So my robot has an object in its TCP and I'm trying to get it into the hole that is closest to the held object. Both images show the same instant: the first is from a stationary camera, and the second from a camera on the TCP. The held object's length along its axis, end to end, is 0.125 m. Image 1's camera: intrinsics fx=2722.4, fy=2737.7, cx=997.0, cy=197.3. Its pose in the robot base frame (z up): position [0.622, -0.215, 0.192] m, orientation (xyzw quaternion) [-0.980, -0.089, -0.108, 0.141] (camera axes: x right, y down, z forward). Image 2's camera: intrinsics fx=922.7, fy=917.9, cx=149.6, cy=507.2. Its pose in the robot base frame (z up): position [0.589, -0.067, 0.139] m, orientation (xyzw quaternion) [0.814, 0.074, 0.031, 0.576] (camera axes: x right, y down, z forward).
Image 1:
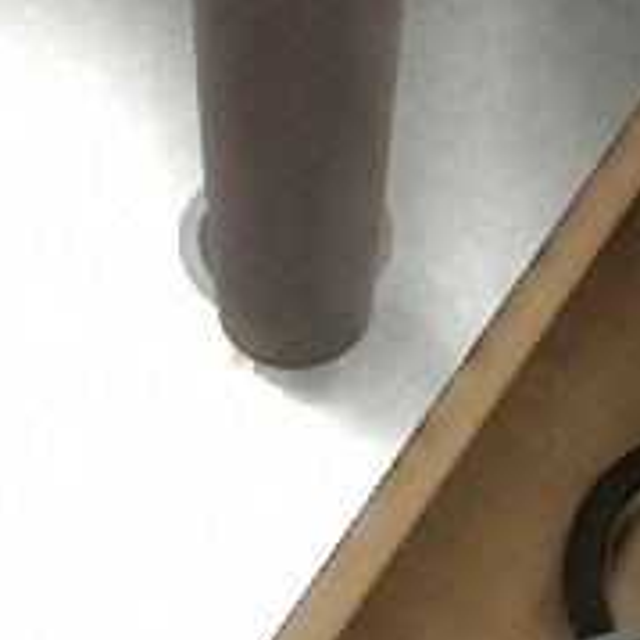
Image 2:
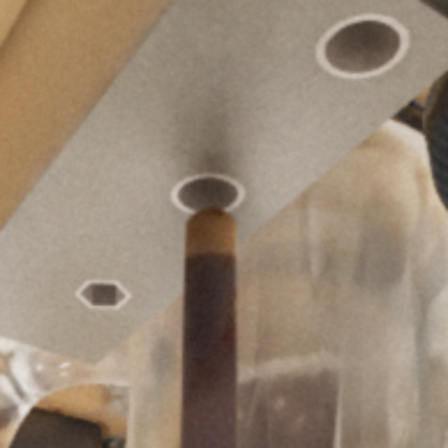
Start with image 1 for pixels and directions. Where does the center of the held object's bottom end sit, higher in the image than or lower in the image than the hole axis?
Lower
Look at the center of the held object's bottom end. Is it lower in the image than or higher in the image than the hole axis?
Lower
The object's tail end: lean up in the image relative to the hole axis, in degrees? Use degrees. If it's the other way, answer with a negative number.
3
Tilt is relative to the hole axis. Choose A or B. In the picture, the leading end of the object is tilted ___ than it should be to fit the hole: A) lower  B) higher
A
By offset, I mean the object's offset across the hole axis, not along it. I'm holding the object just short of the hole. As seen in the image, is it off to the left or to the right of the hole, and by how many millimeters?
To the right, 1 mm
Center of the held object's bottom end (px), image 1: (296, 309)
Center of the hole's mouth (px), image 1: (286, 235)
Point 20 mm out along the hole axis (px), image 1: (283, 128)
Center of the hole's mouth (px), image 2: (207, 194)
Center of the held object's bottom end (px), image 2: (211, 219)
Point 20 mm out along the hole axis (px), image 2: (205, 309)
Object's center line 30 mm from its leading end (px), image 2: (208, 387)
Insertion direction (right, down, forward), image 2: [0.04, -0.94, 0.33]
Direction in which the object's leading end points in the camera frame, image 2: [0.04, -0.92, 0.39]
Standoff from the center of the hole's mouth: 1 mm
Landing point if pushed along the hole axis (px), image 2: (211, 212)
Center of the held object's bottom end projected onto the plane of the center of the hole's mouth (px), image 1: (296, 314)
